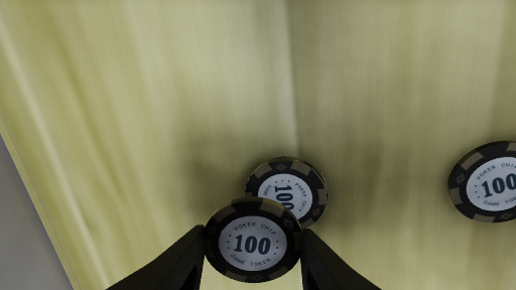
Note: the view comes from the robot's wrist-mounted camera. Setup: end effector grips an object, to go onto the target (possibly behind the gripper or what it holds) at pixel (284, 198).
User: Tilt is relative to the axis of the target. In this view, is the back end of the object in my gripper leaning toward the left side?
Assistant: No

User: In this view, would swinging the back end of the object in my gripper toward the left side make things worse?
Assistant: No

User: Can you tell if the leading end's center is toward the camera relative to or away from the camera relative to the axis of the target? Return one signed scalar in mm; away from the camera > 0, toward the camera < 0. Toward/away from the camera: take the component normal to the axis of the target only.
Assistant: 4.0
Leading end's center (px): (252, 239)
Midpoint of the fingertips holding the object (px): (253, 238)
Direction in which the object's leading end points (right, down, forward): [0.01, -0.35, 0.94]
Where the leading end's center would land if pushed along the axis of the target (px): (261, 201)
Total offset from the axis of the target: 11.8 mm
